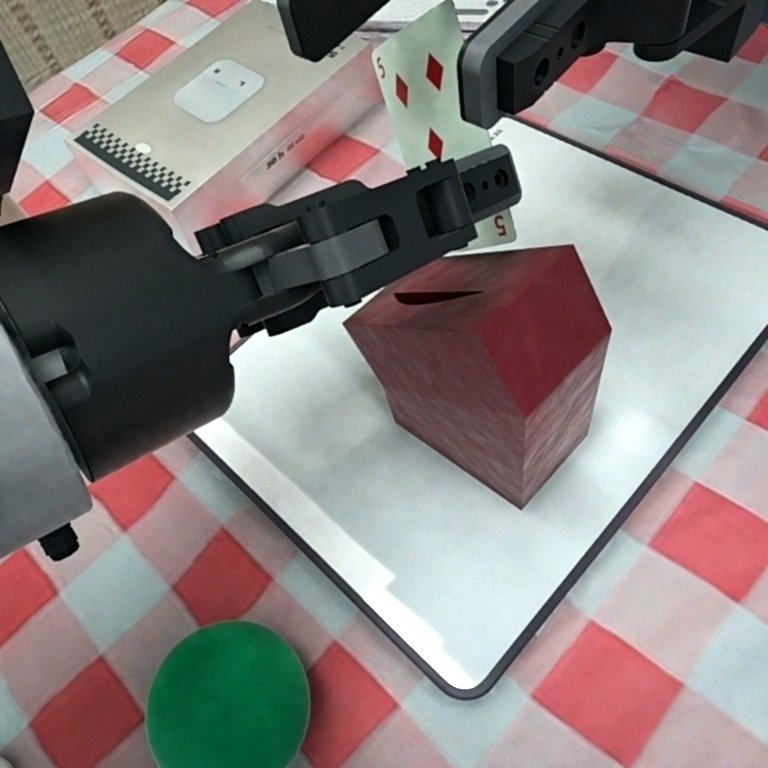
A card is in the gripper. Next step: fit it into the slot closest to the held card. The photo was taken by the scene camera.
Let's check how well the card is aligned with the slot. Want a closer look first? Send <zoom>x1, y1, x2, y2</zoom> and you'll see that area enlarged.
<zoom>200, 0, 590, 390</zoom>
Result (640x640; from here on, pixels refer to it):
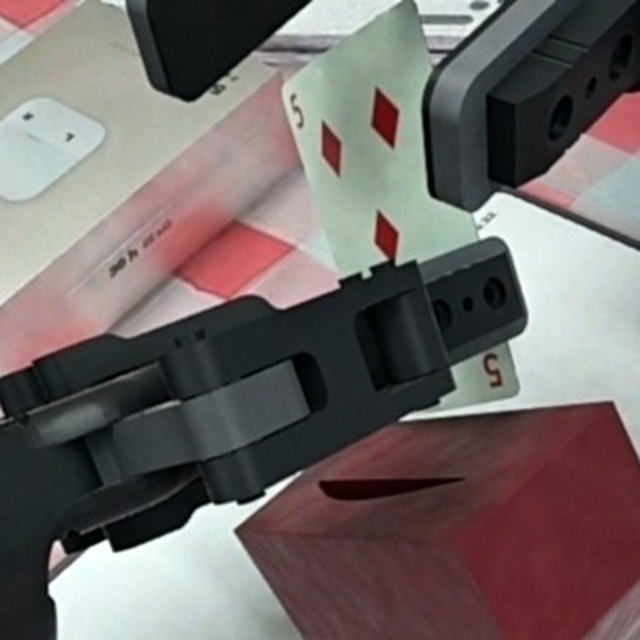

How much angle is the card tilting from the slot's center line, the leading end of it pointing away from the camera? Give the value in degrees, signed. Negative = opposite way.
-10

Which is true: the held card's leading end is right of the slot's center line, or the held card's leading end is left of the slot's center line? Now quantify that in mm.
24.2 mm right

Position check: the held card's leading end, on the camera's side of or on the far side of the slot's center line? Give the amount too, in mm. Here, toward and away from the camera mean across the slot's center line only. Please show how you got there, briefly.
Leading end at (442, 410), slot at (373, 490)
Gap along the axis ≈ 3.9 mm
Pushed straight in, it lands at (449, 423)
Its miss has a component of 19.9 px away from the camera
Scale that way ≈ 1.29 px/mm
Offset = 19.9 / 1.29 = 15.4 mm
=> 15.4 mm to the far side

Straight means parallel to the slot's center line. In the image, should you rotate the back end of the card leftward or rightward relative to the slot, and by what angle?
Leftward, 12°

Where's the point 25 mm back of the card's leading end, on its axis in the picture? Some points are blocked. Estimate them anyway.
(413, 311)

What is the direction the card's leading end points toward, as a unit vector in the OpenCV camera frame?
[0.32, 0.91, 0.27]

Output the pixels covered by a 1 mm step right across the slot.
4.1

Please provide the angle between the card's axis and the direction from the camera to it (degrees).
83

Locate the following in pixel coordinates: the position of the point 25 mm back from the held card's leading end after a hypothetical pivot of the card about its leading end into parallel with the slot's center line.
(395, 322)
